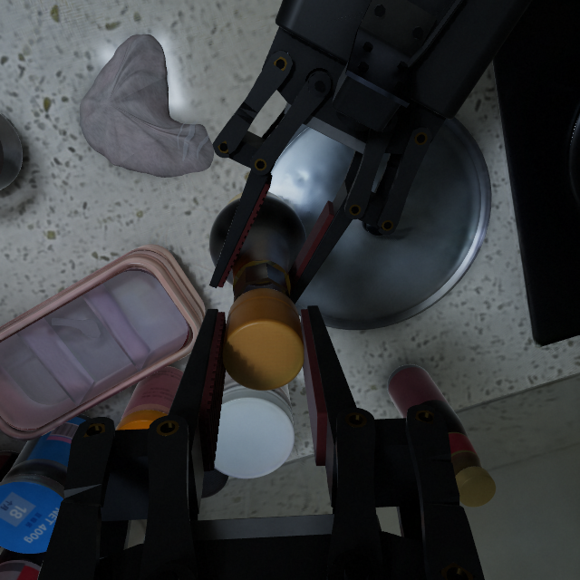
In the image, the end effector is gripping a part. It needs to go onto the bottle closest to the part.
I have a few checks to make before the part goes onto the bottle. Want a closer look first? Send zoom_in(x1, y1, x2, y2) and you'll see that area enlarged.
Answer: zoom_in(200, 250, 330, 380)
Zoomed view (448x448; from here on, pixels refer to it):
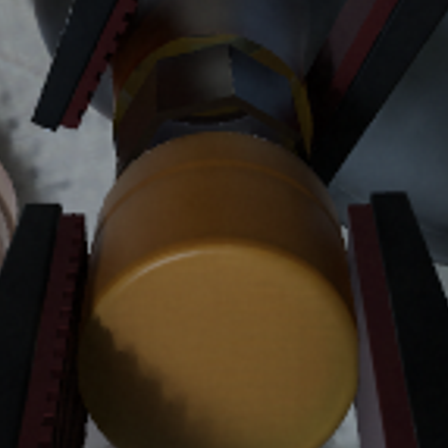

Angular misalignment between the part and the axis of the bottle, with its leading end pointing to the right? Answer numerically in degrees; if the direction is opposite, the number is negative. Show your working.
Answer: Leading end at [218, 241]
30 mm back along its center line: [219, 361]
If it were straight, that would be at [225, 335]
The difference has a component of 7.4 px to the left
At about 8.57 px/mm, that's 7.4 / 8.57 = 0.9 mm
Its back end leans asin(0.9 / 30) = 2° that way, so its leading end points to the right
Answer: 2

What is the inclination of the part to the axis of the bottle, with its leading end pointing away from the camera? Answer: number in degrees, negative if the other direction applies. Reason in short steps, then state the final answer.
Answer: Leading end at [218, 241]
30 mm back along its center line: [219, 361]
If it were straight, that would be at [225, 335]
The difference has a component of 25.8 px further from the camera
At about 7.8 px/mm, that's 25.8 / 7.8 = 3.3 mm
Its back end leans asin(3.3 / 30) = 6° that way, so its leading end points nearer to the camera
Answer: -6

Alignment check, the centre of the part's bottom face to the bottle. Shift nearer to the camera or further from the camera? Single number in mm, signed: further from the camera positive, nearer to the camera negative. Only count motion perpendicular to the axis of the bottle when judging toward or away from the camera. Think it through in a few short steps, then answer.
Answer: Leading end at [218, 241], bottle at [217, 194]
Gap along the axis ≈ 7.4 mm
Pushed straight on, it lands at [217, 222]
Its miss has a component of 28.1 px further from the camera
Scale that way ≈ 6.8 px/mm
Offset = 28.1 / 6.8 = 4.1 mm
Answer: -4.1

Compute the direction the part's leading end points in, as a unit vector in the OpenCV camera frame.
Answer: [-0.05, -0.41, 0.91]

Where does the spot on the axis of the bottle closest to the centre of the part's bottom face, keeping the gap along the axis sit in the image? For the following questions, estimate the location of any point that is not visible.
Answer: [219, 213]
